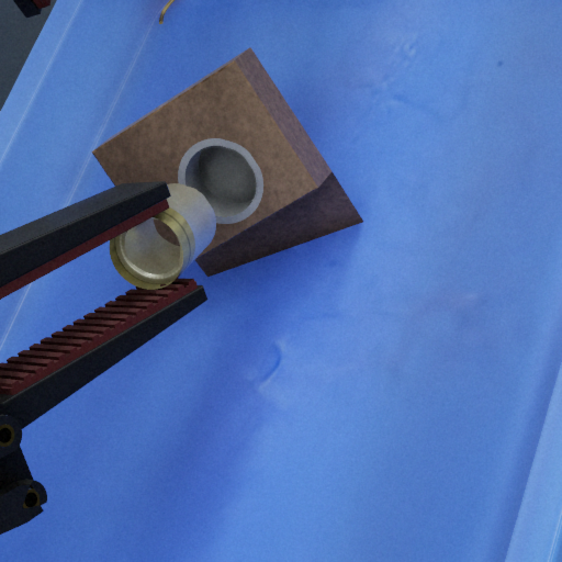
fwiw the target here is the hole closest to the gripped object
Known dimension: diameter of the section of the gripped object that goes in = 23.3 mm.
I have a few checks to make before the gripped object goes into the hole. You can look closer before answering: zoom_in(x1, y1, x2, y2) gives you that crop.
zoom_in(120, 90, 330, 300)
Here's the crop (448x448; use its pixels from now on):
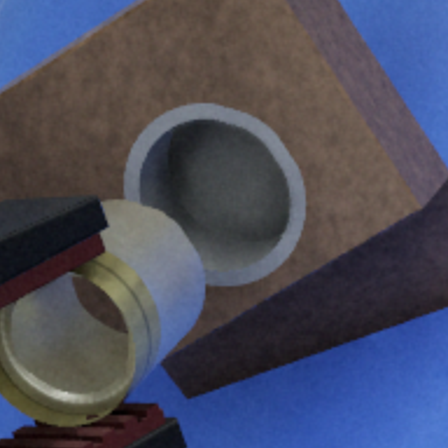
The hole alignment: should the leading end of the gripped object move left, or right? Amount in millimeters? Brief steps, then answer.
Leading end at (129, 276), hole at (214, 195)
Gap along the axis ≈ 32.1 mm
Pushed straight in, it lands at (199, 205)
Its miss has a component of 15.0 px left
Scale that way ≈ 6.29 px/mm
Offset = 15.0 / 6.29 = 2.4 mm
So: 2.4 mm right
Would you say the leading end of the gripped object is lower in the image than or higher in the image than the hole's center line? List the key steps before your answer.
Leading end at (129, 276), hole at (214, 195)
Gap along the axis ≈ 32.1 mm
Pushed straight in, it lands at (199, 205)
Its miss has a component of 11.7 px down in the image
Scale that way ≈ 6.28 px/mm
Offset = 11.7 / 6.28 = 1.9 mm
So: Lower
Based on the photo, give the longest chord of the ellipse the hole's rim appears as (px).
160
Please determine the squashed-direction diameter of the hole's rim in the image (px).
142
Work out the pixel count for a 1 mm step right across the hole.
6.3
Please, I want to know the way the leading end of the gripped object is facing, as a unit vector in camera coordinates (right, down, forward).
[0.28, -0.36, 0.89]
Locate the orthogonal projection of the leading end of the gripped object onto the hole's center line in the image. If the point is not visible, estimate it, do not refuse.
(145, 265)
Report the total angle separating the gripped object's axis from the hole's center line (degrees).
0
